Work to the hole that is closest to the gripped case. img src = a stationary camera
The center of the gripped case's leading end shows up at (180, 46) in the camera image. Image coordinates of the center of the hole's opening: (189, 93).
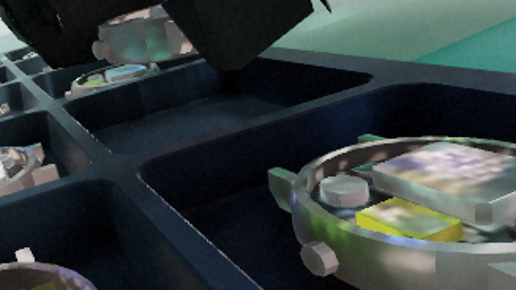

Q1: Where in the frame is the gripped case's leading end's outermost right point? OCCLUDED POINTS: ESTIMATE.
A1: (260, 29)
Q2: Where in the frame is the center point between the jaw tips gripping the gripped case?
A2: (193, 43)
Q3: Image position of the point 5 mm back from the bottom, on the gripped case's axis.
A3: (176, 26)
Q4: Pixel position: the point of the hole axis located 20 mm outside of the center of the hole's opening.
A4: (176, 23)
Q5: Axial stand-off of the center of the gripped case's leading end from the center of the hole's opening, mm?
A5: 16.0 mm
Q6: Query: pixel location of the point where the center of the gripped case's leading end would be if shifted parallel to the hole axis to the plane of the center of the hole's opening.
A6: (191, 107)
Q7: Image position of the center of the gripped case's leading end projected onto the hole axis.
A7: (178, 37)
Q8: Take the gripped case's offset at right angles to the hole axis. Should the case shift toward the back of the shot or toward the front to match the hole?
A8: Toward the back
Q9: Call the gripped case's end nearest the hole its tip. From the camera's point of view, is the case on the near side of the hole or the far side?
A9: The near side.
